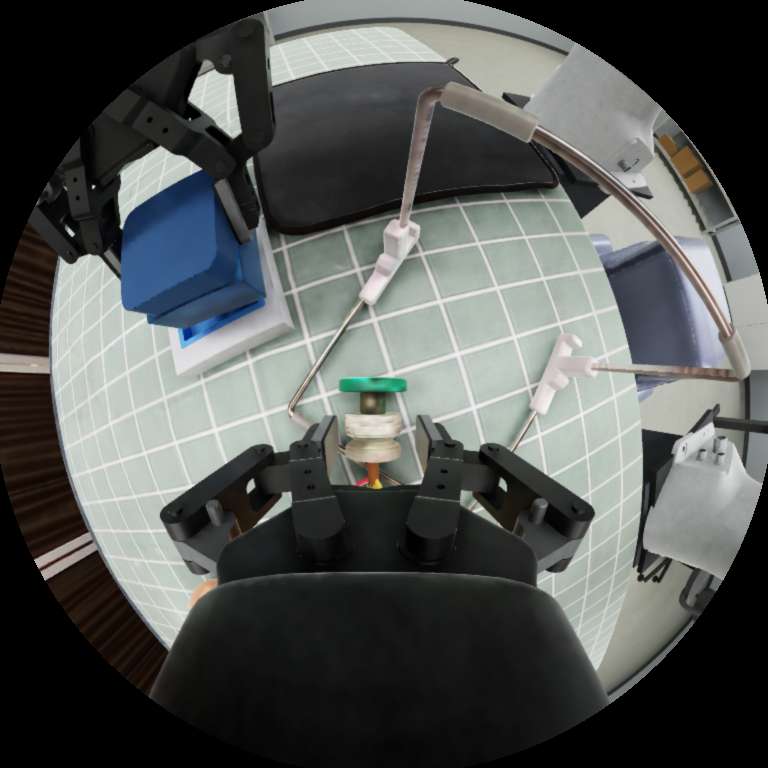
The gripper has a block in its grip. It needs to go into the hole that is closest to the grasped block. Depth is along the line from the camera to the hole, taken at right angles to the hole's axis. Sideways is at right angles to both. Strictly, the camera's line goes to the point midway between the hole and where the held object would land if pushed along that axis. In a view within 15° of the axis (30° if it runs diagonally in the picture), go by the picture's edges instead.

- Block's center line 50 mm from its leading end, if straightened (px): (168,234)
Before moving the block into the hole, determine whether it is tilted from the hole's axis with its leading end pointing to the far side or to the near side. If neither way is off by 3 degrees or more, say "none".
Far side
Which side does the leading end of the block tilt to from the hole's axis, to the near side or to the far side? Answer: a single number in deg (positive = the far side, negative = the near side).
+7.2
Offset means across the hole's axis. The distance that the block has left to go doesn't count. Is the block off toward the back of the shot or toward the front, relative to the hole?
Toward the front
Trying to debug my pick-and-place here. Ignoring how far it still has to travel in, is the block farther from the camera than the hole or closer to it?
Closer
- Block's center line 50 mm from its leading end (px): (172,241)
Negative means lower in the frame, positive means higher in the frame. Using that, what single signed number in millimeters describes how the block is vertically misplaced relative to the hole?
+9.4 mm
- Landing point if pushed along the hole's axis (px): (226,276)
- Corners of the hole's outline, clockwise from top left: (174,268), (242,228), (258,302), (184,341)
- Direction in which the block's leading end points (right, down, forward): [-0.11, -0.09, 0.99]
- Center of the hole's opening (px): (210,282)
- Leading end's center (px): (215,268)
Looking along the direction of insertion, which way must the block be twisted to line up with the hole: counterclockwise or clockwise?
counterclockwise
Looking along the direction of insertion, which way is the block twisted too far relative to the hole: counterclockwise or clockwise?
clockwise
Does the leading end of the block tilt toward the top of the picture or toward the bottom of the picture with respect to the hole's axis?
Up
